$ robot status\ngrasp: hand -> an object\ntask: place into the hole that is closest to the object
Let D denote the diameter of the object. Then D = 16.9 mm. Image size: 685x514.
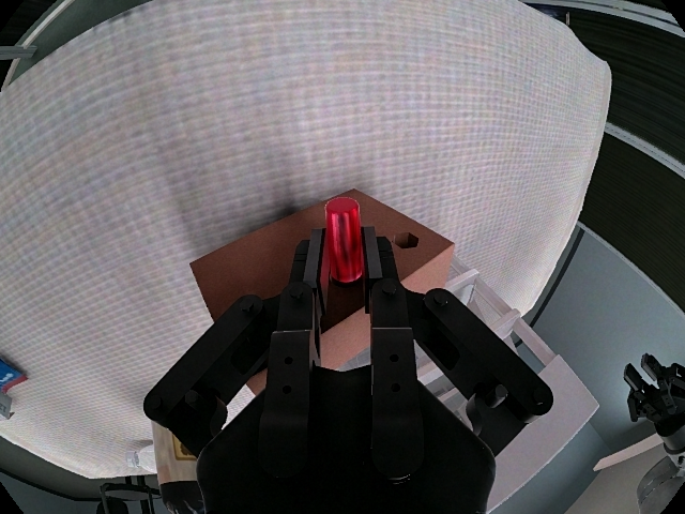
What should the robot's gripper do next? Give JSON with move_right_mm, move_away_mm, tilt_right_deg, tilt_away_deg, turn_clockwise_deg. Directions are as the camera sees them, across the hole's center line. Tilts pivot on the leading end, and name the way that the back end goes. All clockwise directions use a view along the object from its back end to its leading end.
{"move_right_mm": -0.3, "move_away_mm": -2.3, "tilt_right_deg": 0, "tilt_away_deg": 0, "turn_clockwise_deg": 0}
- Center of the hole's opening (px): (346, 275)
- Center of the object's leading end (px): (346, 271)
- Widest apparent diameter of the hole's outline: 34 px
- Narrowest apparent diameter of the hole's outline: 23 px
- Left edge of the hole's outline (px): (329, 276)
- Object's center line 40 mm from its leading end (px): (342, 206)
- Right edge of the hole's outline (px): (363, 274)
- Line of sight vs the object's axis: 46°
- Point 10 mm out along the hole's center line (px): (345, 261)
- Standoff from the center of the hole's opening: 1 mm
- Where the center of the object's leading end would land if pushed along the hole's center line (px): (346, 272)
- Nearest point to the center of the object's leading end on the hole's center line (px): (346, 273)
